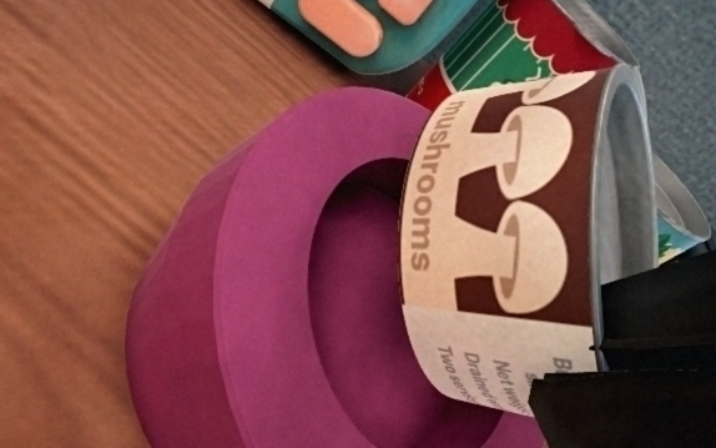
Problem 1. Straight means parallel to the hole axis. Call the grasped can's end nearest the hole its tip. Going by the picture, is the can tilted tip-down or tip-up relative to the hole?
tip-up
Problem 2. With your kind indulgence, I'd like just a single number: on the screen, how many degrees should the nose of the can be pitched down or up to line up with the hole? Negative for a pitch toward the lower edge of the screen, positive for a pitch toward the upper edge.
-15°
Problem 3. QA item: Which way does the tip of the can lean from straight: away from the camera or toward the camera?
The tip leans 10° toward the camera.
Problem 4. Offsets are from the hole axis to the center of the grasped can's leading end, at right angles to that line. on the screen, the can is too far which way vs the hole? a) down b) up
b
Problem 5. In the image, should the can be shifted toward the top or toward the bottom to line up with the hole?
Toward the bottom
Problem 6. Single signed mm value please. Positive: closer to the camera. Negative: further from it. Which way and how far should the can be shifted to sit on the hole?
6
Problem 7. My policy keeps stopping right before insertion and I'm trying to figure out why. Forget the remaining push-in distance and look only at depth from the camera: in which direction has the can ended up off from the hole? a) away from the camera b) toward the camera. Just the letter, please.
a
